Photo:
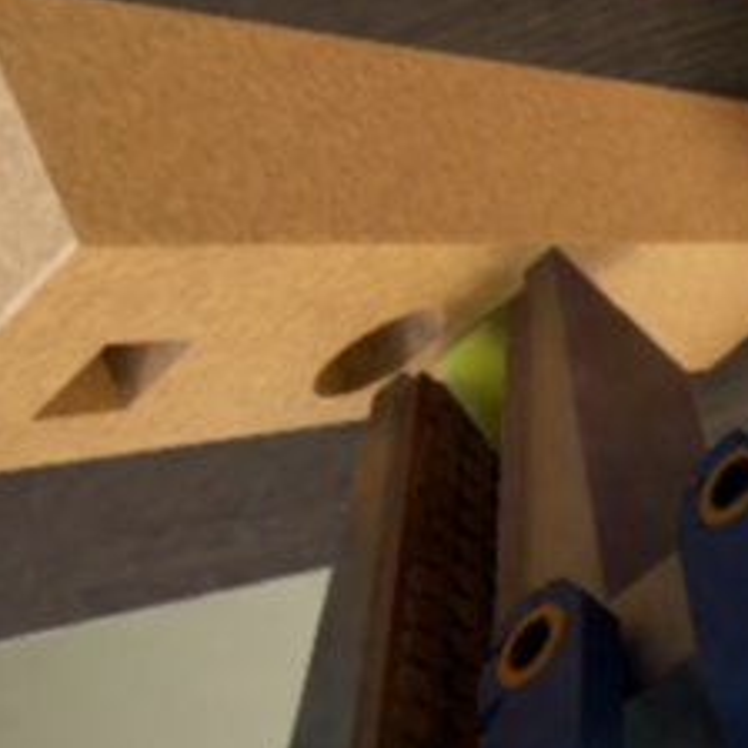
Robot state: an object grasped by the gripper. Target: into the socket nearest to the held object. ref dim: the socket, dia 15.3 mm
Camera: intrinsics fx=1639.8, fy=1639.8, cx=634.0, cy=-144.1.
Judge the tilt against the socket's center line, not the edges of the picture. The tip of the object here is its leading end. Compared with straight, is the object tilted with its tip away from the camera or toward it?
It's tilted with its tip toward the camera.
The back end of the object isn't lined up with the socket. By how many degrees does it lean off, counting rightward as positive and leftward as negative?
+6°
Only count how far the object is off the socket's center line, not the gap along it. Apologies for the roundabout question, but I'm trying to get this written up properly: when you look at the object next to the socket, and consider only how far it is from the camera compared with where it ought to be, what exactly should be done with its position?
Move it closer to the camera
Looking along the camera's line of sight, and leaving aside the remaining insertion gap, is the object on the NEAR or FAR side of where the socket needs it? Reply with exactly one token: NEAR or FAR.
FAR
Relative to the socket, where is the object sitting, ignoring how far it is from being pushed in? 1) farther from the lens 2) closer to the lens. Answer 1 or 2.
1
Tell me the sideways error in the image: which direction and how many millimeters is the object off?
Right, 10.6 mm
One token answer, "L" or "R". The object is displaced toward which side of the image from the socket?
R
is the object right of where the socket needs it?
yes
